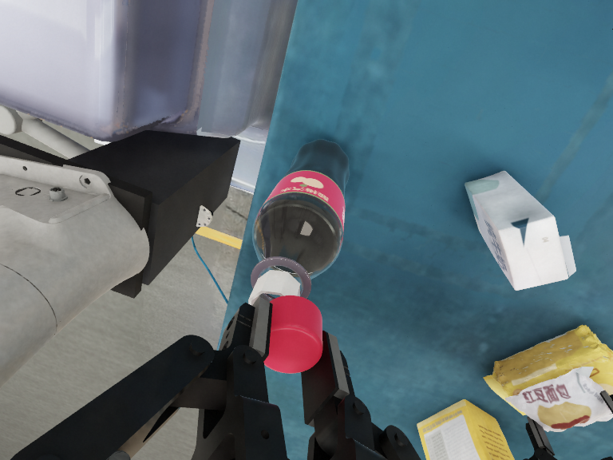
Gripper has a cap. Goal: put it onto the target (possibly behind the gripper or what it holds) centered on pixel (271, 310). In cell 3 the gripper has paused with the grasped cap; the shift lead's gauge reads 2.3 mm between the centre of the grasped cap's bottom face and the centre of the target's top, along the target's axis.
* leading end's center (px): (291, 319)
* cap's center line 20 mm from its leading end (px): (288, 351)
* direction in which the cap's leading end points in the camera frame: [0.03, -0.47, 0.88]
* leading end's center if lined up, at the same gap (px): (270, 313)
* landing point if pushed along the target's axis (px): (292, 316)
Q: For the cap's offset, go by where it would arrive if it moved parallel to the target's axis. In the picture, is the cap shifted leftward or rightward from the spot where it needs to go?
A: It's shifted rightward.
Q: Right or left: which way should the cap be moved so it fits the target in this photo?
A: left
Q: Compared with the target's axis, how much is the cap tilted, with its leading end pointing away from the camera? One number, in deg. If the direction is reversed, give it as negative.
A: 2
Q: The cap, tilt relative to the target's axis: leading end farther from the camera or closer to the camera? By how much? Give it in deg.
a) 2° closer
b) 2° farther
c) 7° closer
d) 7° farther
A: b
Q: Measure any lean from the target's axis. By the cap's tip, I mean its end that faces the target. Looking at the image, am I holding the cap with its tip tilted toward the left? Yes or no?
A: Yes
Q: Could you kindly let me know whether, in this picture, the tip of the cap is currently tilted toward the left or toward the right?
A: The tip is tilted toward the left.
